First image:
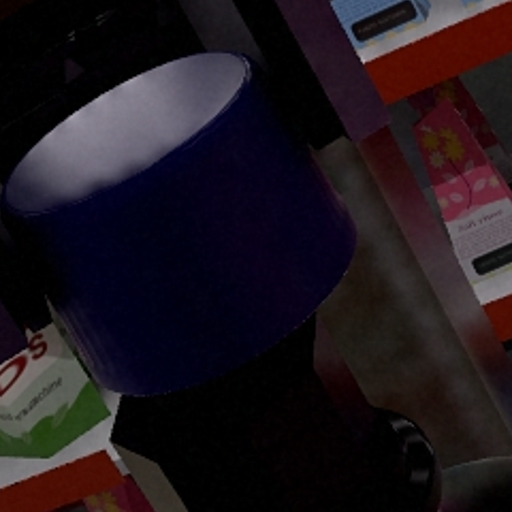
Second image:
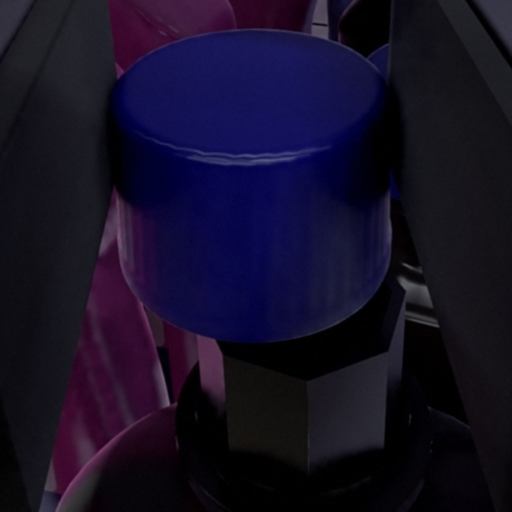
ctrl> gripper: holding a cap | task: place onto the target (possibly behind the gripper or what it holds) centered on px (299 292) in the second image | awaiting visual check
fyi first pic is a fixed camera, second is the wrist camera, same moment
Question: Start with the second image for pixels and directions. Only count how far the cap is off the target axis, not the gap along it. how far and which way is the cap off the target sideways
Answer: 4.8 mm left
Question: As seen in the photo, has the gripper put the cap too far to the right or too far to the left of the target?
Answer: It has put it too far to the left.
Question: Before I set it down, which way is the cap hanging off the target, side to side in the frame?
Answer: Left
